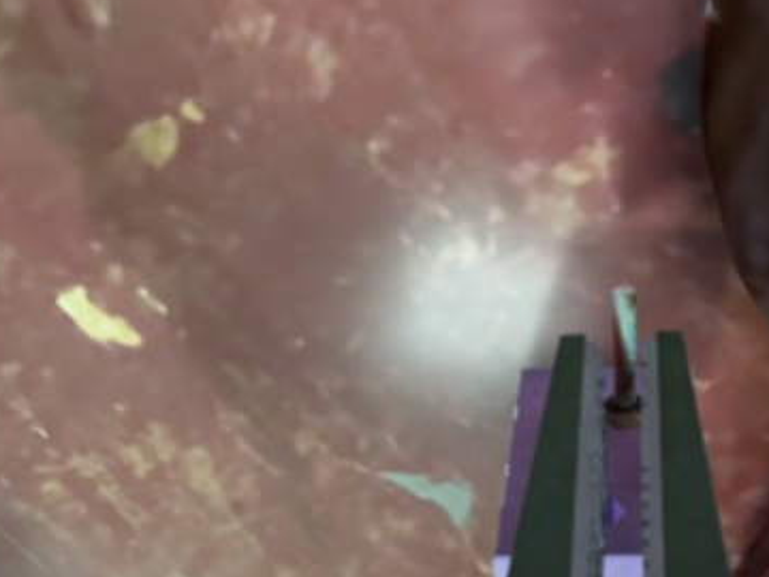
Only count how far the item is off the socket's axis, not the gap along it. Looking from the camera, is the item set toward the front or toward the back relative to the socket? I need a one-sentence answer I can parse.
It is set toward the back.
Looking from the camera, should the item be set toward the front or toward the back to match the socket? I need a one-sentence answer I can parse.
It should be set toward the front.
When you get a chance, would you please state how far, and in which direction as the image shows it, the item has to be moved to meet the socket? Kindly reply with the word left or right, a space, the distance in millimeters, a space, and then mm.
left 6 mm
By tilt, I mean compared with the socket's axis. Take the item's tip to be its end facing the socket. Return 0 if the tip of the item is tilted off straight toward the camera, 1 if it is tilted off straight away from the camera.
0
